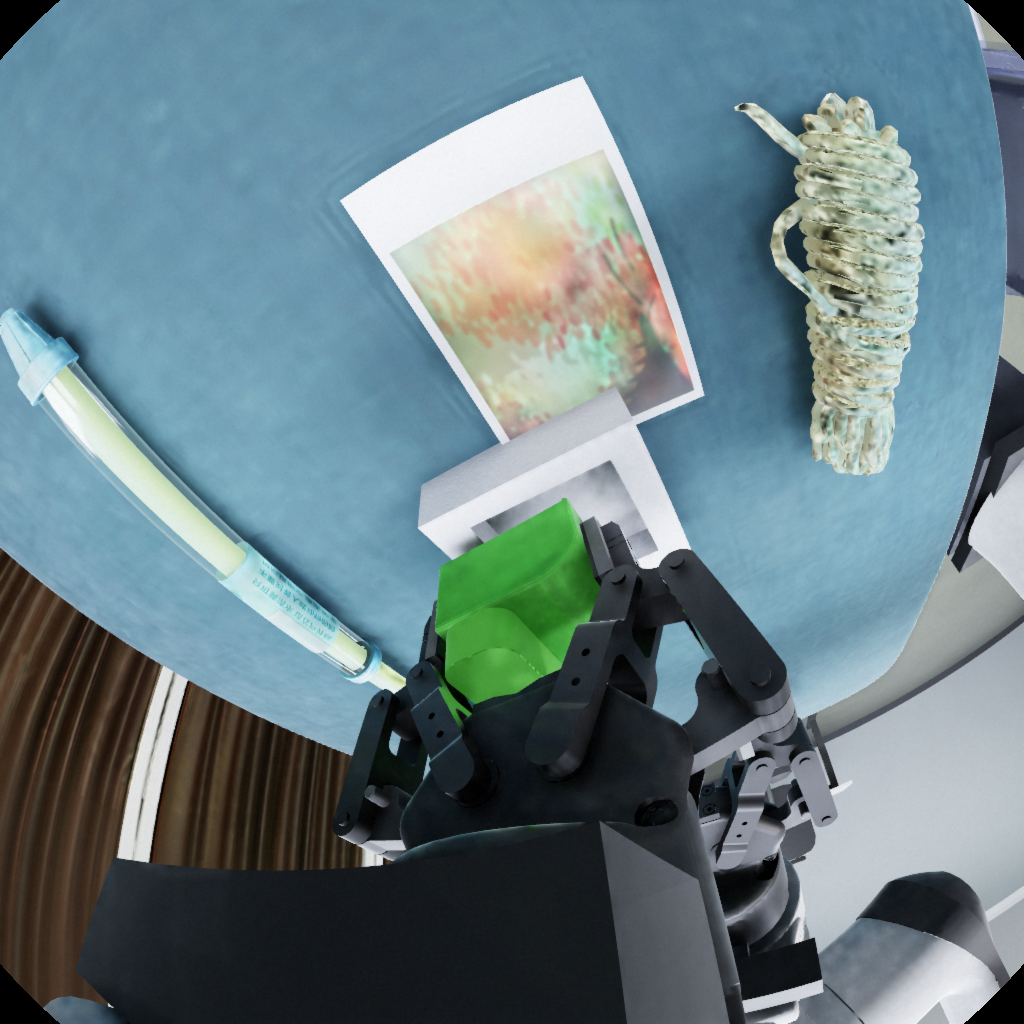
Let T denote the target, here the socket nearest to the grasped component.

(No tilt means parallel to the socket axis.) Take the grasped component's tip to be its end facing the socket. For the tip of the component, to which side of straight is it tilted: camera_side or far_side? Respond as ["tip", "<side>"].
["tip", "far_side"]
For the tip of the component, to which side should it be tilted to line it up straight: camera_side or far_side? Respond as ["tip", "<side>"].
["tip", "camera_side"]
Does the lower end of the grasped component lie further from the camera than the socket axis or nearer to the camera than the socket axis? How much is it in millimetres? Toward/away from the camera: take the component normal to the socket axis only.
further, 7.3 mm
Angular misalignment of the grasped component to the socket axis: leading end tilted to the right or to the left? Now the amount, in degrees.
left, 1°
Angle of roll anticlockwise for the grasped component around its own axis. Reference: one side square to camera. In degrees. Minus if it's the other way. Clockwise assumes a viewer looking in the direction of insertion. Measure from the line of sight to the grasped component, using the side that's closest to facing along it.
+23
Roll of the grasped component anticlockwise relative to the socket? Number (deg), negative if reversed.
+1
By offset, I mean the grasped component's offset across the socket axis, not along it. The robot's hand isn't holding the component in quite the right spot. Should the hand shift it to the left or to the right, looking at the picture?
It should shift it to the right.
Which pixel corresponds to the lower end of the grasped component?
(537, 580)
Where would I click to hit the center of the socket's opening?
(571, 540)
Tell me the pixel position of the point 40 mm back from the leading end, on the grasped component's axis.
(548, 648)
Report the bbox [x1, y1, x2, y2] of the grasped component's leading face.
[437, 495, 628, 646]
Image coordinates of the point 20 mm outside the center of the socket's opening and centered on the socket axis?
(579, 574)
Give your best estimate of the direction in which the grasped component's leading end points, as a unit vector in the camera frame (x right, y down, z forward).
[-0.06, -0.53, 0.84]
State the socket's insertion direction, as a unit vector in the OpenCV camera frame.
[-0.08, -0.69, 0.72]
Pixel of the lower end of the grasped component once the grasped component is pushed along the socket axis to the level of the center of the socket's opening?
(534, 557)
